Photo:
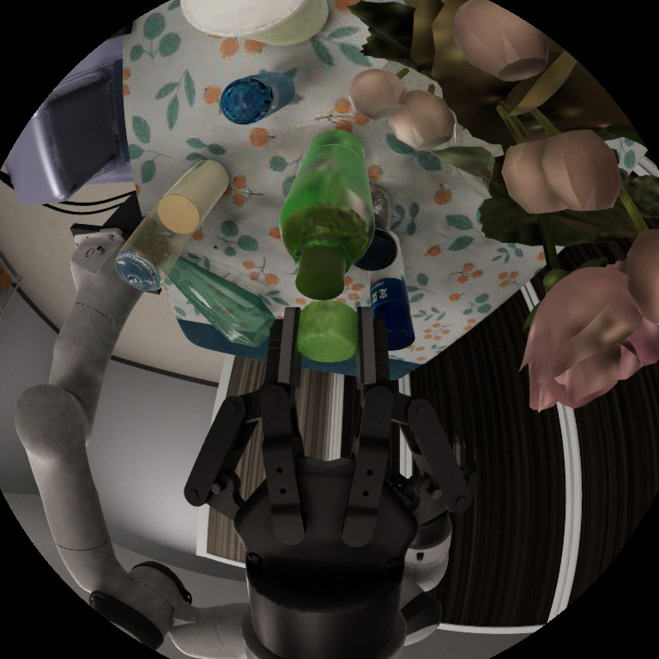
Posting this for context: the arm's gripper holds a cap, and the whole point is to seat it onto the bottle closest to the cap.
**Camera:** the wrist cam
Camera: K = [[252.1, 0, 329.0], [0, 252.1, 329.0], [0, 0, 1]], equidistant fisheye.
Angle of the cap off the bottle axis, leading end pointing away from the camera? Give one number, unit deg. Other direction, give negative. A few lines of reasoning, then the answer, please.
If it were straight, the cap would be seen about 56° from end-on
It's seen about 55° from end-on
Its back end leans 56 - 55 = 1° nearer to the camera, so its leading end points further from the camera
So: 1
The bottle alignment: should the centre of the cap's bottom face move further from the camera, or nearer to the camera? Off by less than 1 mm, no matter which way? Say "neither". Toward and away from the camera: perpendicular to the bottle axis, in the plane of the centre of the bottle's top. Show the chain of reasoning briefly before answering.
Leading end at (329, 318), bottle at (319, 285)
Gap along the axis ≈ 17.4 mm
Pushed straight on, it lands at (331, 291)
Its miss has a component of 5.6 px further from the camera
Scale that way ≈ 1.21 px/mm
Offset = 5.6 / 1.21 = 4.6 mm
So: Nearer
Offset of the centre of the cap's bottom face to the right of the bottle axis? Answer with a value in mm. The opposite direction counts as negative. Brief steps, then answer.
Leading end at (329, 318), bottle at (319, 285)
Gap along the axis ≈ 17.4 mm
Pushed straight on, it lands at (331, 291)
Its miss has a component of 11.8 px to the right
Scale that way ≈ 1.87 px/mm
Offset = 11.8 / 1.87 = 6.3 mm
So: 6.3
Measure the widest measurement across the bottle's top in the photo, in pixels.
50 px
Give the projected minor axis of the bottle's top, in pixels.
32 px
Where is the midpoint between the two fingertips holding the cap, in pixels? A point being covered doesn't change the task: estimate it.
(328, 325)
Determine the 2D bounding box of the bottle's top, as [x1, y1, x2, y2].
[295, 267, 344, 300]
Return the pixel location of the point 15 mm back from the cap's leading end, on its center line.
(327, 344)
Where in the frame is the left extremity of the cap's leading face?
(300, 315)
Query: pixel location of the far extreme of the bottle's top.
(318, 300)
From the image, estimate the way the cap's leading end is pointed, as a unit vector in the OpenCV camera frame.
[0.06, -0.84, 0.54]
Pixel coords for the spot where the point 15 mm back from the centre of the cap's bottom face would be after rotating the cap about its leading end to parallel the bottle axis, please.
(327, 344)
